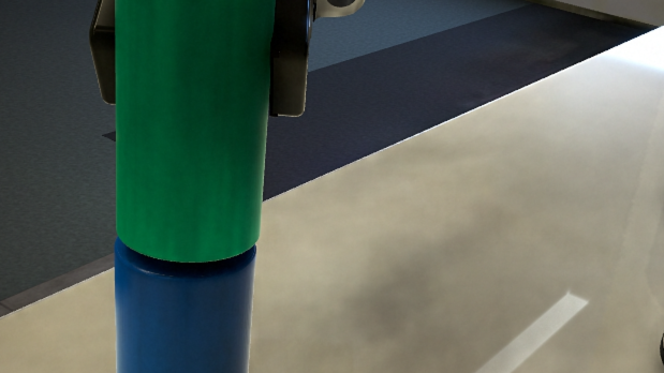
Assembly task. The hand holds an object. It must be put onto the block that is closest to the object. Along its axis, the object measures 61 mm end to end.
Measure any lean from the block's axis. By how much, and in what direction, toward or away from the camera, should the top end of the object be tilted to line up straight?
3° toward the camera
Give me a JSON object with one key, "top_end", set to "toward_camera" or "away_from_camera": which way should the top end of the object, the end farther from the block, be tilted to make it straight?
{"top_end": "toward_camera"}
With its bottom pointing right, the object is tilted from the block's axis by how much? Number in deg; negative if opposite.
0
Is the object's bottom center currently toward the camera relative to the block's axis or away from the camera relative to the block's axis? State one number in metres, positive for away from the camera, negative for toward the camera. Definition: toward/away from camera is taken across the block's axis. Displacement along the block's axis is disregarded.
-0.0004
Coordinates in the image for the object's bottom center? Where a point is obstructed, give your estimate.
(189, 231)
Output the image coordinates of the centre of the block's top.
(186, 242)
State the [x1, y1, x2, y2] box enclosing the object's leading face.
[116, 203, 259, 263]
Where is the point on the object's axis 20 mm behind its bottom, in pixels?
(191, 141)
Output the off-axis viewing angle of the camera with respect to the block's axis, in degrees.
61
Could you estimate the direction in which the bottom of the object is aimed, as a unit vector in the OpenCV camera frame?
[-0.10, 0.90, 0.42]
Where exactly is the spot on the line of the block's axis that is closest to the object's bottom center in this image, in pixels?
(186, 230)
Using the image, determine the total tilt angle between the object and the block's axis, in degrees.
3
